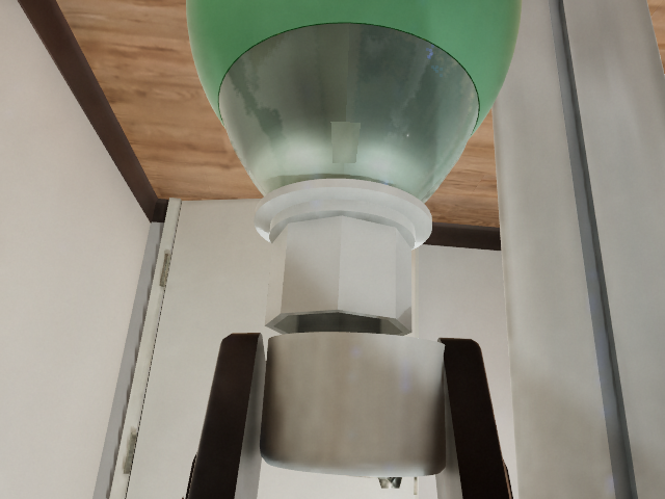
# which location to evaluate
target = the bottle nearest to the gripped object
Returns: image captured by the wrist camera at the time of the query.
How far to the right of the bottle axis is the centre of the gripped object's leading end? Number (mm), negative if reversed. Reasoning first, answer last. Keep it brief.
Leading end at (356, 345), bottle at (338, 330)
Gap along the axis ≈ 2.0 mm
Pushed straight on, it lands at (357, 333)
Its miss has a component of 19.1 px to the right
Scale that way ≈ 5.89 px/mm
Offset = 19.1 / 5.89 = 3.2 mm
=> 3.2
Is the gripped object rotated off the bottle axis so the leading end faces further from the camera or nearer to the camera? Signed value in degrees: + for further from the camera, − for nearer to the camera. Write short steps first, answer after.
Leading end at (356, 345)
10 mm back along its center line: (354, 406)
If it were straight, that would be at (354, 406)
The difference has a component of 0.5 px further from the camera
At about 0.61 px/mm, that's 0.5 / 0.61 = 0.8 mm
Its rear end leans asin(0.8 / 10) = 5° that way, so its leading end points nearer to the camera
=> -5
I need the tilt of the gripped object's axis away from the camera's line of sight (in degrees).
83
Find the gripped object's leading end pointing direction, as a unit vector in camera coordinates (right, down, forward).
[0.05, -0.95, 0.29]
